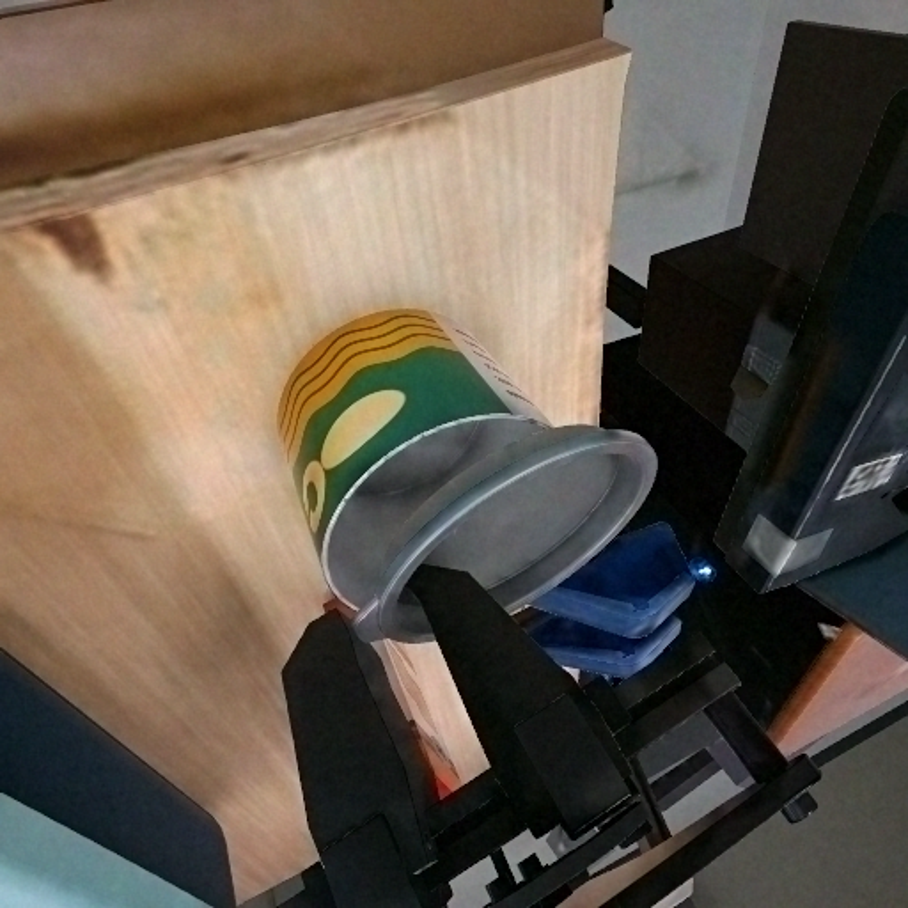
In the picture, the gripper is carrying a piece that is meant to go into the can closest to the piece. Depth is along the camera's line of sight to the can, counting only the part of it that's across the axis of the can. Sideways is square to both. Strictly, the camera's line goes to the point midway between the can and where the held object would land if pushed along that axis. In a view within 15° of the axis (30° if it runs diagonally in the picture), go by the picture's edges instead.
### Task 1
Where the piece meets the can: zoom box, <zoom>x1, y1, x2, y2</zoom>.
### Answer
<zoom>310, 280, 780, 750</zoom>
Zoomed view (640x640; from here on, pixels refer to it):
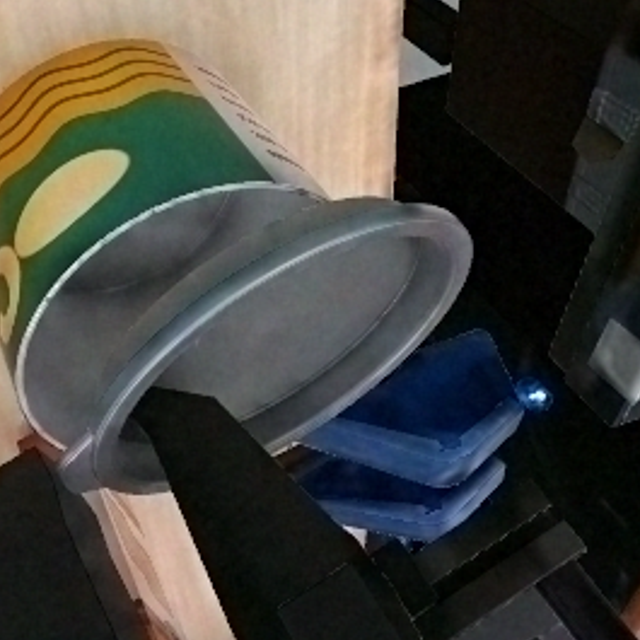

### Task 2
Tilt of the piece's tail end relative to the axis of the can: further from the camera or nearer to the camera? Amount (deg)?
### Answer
further, 13°

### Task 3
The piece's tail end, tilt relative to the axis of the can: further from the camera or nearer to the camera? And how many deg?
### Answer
further, 13°

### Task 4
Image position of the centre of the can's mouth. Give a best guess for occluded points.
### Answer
(201, 338)

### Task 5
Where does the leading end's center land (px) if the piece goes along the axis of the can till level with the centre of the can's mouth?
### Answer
(237, 289)

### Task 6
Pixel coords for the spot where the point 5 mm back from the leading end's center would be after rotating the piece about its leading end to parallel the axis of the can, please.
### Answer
(277, 349)

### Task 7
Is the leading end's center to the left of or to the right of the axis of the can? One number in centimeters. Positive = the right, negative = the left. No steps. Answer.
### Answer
0.95

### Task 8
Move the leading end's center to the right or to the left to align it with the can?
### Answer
left

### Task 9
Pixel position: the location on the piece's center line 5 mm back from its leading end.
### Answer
(279, 352)

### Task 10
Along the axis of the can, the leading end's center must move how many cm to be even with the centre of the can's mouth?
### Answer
0.93 cm

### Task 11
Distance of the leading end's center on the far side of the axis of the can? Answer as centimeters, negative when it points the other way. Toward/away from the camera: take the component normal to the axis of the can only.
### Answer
-0.59

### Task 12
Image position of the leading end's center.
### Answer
(263, 327)

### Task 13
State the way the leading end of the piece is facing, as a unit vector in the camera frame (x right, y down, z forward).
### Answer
[-0.47, -0.72, 0.51]

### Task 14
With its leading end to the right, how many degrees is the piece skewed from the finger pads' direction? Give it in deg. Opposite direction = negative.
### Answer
1

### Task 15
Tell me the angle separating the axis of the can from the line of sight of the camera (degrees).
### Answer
52°

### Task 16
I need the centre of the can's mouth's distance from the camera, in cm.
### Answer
14.3 cm

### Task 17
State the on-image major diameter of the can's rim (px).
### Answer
366 px

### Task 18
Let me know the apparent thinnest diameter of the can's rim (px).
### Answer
227 px
